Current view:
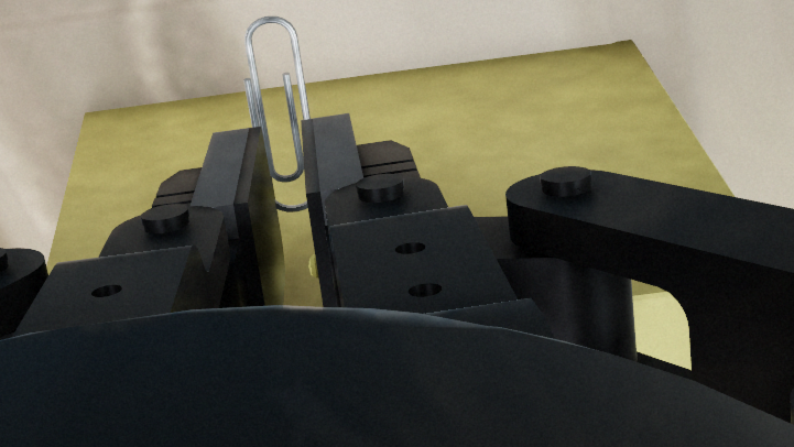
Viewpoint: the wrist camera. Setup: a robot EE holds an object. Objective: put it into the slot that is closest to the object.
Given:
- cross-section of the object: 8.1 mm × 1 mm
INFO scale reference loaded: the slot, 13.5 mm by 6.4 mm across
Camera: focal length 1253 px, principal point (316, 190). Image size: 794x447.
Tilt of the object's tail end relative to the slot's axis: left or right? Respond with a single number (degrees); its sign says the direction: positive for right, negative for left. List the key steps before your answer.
Leading end at (296, 211)
30 mm back along its center line: (264, 16)
If it were straight, that would be at (265, 15)
The difference has a component of 1.6 px left
At about 7.74 px/mm, that's 1.6 / 7.74 = 0.2 mm
Its tail end leans asin(0.2 / 30) = 0° that way
Final answer: 0
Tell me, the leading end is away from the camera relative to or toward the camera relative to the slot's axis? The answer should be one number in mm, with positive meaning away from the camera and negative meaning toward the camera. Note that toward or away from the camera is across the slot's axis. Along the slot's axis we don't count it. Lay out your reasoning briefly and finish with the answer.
Leading end at (296, 211), slot at (353, 260)
Gap along the axis ≈ 11.5 mm
Pushed straight in, it lands at (306, 278)
Its miss has a component of 10.3 px toward the camera
Scale that way ≈ 3.82 px/mm
Offset = 10.3 / 3.82 = 2.7 mm
Final answer: -2.7
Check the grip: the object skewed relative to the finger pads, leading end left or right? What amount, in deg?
0 degrees
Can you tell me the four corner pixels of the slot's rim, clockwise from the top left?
(307, 254), (396, 243), (401, 267), (309, 279)
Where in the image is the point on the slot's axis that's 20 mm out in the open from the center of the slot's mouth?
(338, 143)
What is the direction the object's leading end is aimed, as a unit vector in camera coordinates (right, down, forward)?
[0.13, 0.85, 0.52]
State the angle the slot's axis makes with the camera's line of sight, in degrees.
56 degrees
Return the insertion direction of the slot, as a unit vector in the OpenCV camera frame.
[0.12, 0.85, 0.51]
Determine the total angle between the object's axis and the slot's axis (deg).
1 degree
